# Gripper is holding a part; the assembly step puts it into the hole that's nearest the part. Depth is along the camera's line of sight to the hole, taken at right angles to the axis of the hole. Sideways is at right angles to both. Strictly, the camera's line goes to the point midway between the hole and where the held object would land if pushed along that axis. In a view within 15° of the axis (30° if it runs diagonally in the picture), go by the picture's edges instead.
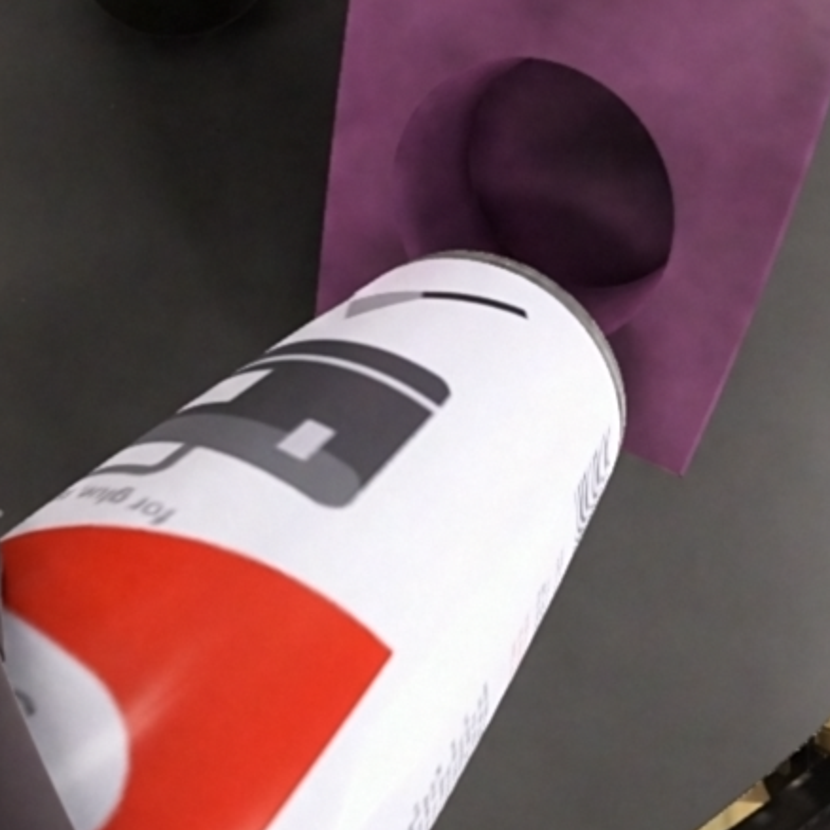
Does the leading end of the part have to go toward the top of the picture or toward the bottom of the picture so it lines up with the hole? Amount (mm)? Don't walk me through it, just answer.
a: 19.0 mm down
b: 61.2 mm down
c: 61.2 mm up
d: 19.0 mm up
d
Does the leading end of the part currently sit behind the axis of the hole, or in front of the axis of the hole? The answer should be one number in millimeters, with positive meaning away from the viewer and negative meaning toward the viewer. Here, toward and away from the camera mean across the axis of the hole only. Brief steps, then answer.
Leading end at (478, 395), hole at (523, 209)
Gap along the axis ≈ 18.1 mm
Pushed straight in, it lands at (518, 352)
Its miss has a component of 99.3 px away from the viewer
Scale that way ≈ 4.68 px/mm
Offset = 99.3 / 4.68 = 21.2 mm
Answer: 21.2
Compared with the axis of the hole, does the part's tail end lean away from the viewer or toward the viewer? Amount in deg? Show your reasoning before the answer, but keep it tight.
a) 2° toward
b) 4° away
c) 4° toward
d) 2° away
If it were straight, the part would be seen about 39° from end-on
It's seen about 35° from end-on
Its tail end leans 39 - 35 = 4° toward the viewer, so its leading end points away from the viewer
Answer: c
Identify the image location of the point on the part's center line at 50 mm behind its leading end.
(324, 570)
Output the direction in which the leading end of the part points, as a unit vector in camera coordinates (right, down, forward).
[0.42, -0.43, 0.80]
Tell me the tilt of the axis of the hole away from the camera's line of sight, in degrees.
27°
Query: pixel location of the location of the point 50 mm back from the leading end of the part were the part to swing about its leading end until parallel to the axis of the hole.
(309, 575)
